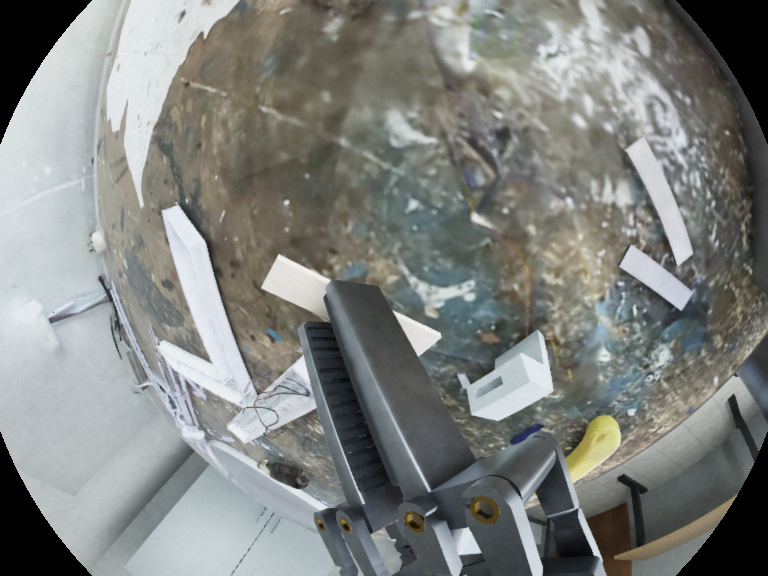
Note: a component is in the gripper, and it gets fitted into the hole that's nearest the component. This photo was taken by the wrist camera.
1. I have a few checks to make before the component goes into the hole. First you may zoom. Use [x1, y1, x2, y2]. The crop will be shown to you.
[360, 280, 510, 430]
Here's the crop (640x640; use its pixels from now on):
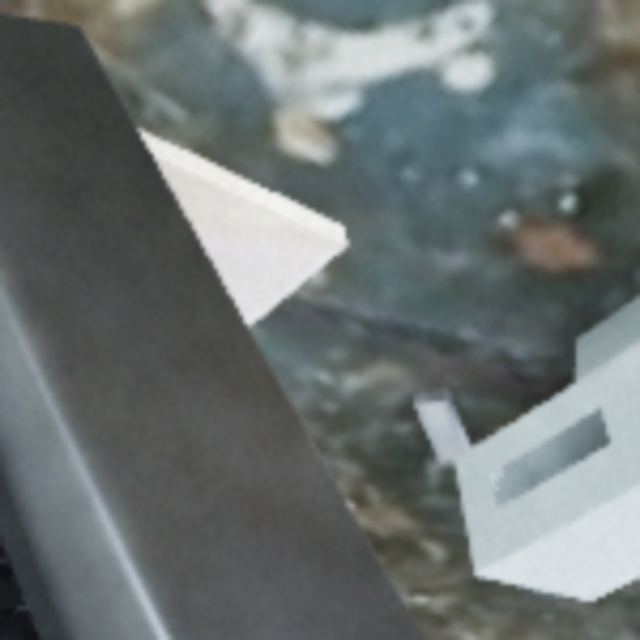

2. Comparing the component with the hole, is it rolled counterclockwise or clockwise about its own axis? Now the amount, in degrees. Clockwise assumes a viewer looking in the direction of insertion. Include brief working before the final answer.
Across its leading end, its midline runs from (251, 316) to (345, 235)
Matched to the hole, that would run from (251, 313) to (345, 238)
So it's rolled about 3° counterclockwise
Answer: Counterclockwise, 3°

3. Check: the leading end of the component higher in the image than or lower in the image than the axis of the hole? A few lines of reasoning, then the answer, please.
Leading end at (297, 277), hole at (548, 459)
Gap along the axis ≈ 39.7 mm
Pushed straight in, it lands at (535, 379)
Its miss has a component of 70.7 px toward the top of the picture
Scale that way ≈ 8.32 px/mm
Offset = 70.7 / 8.32 = 8.5 mm
Answer: Higher

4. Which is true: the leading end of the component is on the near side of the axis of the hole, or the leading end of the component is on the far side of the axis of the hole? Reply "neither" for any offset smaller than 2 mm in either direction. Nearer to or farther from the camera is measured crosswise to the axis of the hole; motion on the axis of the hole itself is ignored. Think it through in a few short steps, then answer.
Leading end at (297, 277), hole at (548, 459)
Gap along the axis ≈ 39.7 mm
Pushed straight in, it lands at (535, 379)
Its miss has a component of 42.1 px to the far side
Scale that way ≈ 6.03 px/mm
Offset = 42.1 / 6.03 = 7.0 mm
Answer: Far side

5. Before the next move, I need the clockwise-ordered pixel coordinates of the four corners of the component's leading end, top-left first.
(250, 307), (343, 225), (347, 245), (253, 326)

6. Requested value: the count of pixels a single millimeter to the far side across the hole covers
6.2
